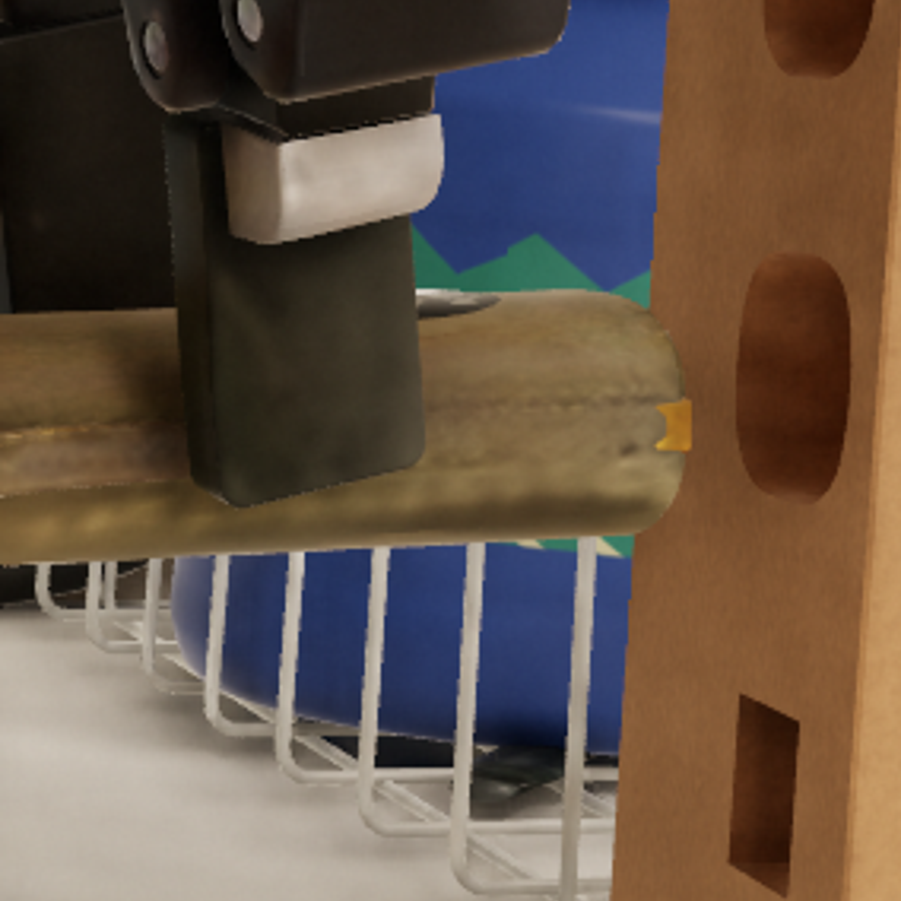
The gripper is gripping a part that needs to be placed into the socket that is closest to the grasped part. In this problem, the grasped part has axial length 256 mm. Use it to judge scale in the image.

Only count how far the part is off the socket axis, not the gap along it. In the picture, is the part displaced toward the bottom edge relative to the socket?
Yes
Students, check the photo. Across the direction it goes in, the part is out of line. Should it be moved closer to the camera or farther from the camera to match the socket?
Closer
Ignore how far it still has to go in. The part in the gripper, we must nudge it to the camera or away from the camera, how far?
To the camera, 3.6 mm.
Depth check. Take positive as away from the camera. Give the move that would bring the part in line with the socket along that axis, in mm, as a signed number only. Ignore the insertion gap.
-3.6
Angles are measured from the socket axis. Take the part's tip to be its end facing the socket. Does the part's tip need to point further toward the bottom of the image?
Yes
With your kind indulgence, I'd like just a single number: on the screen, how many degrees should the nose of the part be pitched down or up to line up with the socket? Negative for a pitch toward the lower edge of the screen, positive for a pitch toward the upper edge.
-4°
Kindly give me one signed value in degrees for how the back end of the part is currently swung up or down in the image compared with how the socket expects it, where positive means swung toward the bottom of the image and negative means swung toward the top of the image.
+4°
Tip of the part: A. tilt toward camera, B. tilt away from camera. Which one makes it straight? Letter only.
A
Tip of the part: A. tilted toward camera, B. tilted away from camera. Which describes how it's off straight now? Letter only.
B
